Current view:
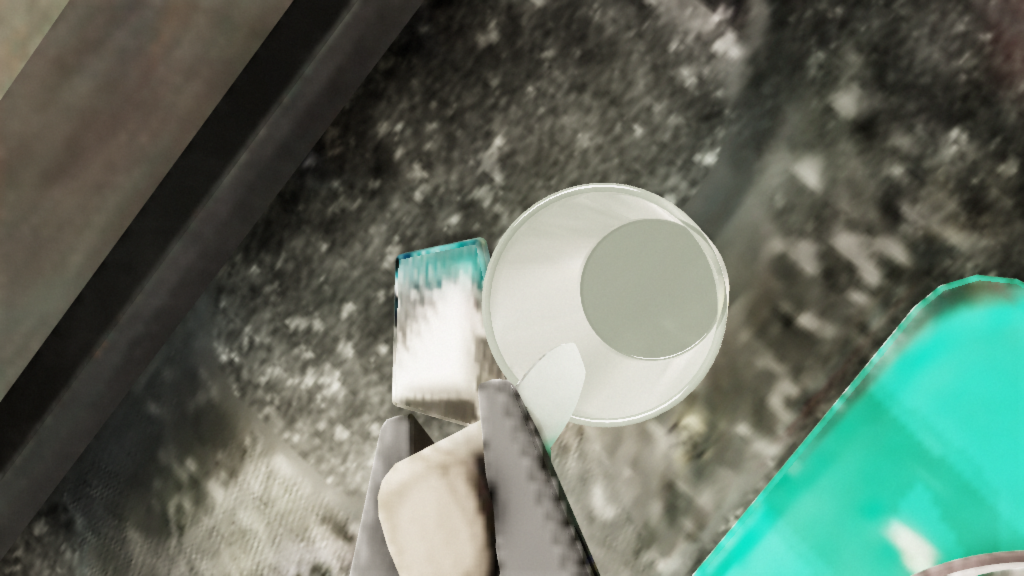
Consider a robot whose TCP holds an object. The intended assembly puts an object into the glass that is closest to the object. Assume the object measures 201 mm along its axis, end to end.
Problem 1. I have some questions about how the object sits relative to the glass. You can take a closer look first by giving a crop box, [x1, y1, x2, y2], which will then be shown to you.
[290, 6, 860, 576]
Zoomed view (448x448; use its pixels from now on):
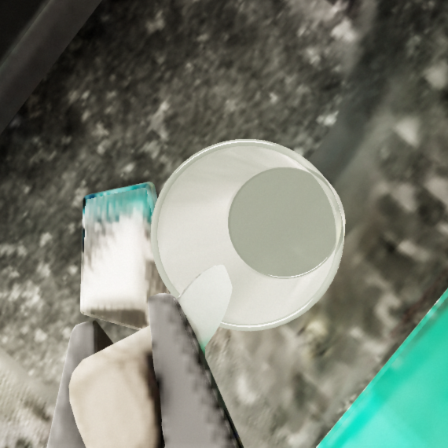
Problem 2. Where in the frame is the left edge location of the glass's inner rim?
(156, 234)
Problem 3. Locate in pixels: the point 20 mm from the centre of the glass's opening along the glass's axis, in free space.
(234, 238)
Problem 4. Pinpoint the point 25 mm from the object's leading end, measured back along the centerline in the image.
(221, 281)
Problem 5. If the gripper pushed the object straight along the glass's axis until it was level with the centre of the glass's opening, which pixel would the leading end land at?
(227, 276)
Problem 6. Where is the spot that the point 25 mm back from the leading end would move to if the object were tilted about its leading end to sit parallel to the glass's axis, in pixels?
(213, 284)
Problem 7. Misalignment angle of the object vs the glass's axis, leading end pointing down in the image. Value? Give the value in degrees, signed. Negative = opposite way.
2
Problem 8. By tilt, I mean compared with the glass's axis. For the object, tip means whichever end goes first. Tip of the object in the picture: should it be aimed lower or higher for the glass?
higher
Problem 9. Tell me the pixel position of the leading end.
(227, 277)
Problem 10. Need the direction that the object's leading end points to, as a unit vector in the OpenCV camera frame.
[0.13, 0.01, 0.99]
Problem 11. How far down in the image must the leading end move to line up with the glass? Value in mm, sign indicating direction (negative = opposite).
-14
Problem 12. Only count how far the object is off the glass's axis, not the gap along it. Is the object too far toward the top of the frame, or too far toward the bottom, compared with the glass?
Too far toward the bottom
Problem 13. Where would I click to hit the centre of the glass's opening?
(244, 235)
